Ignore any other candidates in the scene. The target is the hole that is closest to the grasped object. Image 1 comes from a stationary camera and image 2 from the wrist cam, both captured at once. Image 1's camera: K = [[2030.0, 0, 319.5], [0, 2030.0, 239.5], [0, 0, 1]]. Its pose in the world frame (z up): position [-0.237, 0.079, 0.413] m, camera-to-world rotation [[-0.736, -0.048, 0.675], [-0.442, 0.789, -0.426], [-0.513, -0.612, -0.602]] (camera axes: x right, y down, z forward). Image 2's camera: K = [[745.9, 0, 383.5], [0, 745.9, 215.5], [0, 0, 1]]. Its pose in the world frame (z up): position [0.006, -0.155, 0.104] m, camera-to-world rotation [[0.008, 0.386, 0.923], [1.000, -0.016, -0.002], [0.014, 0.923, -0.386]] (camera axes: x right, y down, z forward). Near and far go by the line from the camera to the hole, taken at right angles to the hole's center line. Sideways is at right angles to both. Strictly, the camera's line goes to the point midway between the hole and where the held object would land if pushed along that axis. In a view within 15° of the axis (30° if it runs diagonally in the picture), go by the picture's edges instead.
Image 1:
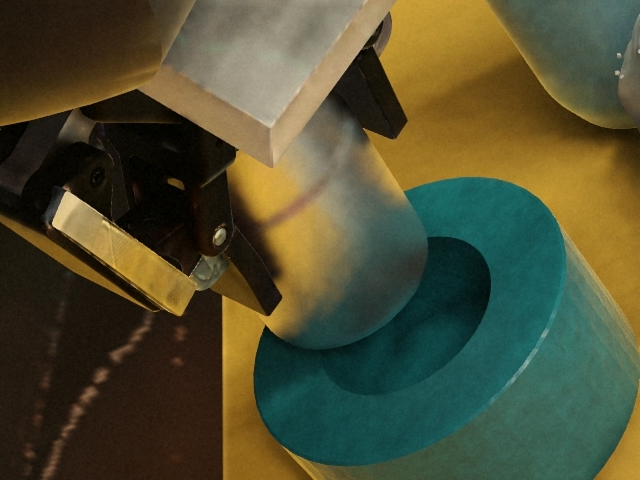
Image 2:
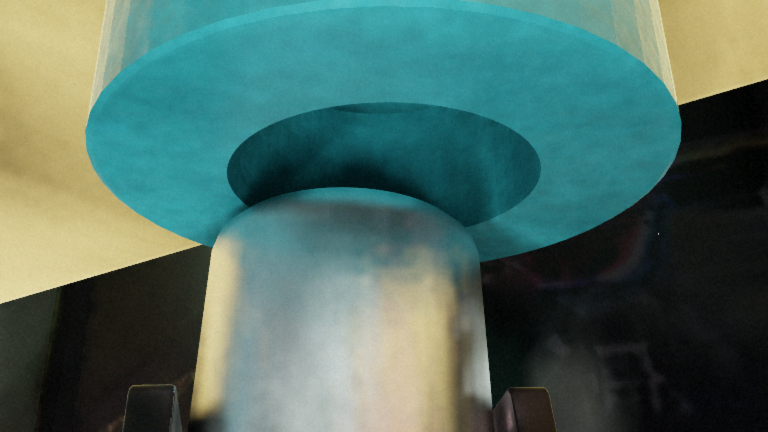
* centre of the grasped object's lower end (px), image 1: x=350, y=281
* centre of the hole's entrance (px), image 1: x=403, y=314
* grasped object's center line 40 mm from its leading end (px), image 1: x=286, y=194
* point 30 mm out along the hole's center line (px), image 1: x=349, y=248
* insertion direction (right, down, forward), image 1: [0.51, 0.61, 0.60]
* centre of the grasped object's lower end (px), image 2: x=346, y=241
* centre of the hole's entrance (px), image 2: x=384, y=183
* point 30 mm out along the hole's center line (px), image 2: x=386, y=351
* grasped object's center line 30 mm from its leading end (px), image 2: x=343, y=387
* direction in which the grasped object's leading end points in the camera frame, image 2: [0.00, -0.89, 0.46]
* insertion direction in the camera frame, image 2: [-0.01, -0.92, 0.39]
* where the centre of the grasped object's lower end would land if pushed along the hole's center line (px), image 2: x=346, y=231
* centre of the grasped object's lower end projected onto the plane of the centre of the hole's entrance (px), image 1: x=354, y=286
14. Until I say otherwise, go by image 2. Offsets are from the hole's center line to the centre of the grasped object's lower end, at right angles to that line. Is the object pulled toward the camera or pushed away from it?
pushed
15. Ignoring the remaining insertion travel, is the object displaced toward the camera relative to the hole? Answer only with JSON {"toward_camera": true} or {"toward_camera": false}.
{"toward_camera": false}
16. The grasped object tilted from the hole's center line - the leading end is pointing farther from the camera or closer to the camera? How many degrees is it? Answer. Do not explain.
farther, 5°
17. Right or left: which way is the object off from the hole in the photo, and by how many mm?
Left, 7.1 mm
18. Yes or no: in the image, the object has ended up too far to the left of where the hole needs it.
Yes
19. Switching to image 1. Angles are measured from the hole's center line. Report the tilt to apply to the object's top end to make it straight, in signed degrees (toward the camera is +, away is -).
-4°
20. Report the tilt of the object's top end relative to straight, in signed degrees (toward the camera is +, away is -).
+4°
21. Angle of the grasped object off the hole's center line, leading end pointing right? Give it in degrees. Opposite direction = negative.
-3
